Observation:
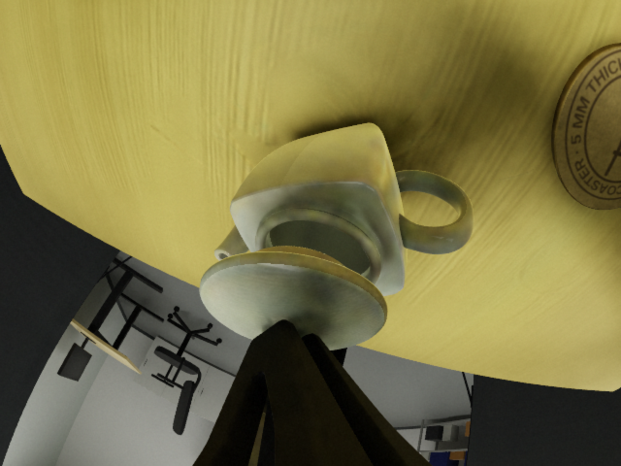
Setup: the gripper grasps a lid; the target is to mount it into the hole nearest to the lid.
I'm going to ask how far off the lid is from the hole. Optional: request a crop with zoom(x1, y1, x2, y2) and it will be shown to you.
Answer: zoom(200, 90, 450, 340)
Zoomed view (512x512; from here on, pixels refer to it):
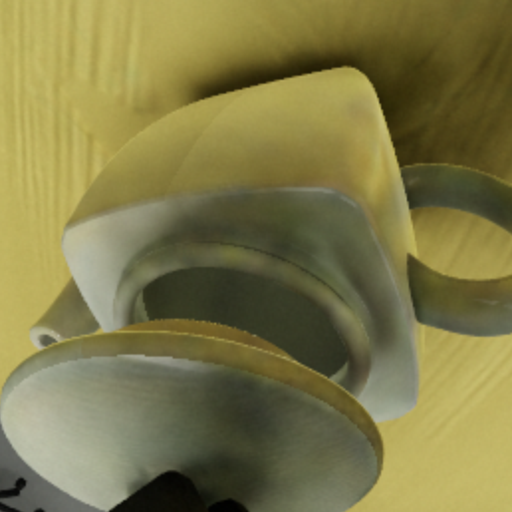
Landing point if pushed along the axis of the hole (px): x=223, y=325
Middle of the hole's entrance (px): x=234, y=355
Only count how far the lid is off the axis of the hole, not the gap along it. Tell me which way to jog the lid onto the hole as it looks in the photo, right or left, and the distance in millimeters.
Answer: Right, 3.5 millimeters
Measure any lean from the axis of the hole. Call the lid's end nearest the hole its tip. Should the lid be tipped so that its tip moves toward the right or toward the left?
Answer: Its tip should move toward the right.
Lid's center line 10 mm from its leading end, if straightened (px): x=177, y=449
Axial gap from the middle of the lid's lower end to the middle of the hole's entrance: 14.6 mm
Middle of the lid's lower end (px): x=197, y=394
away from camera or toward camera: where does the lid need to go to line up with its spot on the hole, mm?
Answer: away from camera, 7.0 mm
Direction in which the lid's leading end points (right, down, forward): [0.11, -0.73, 0.67]
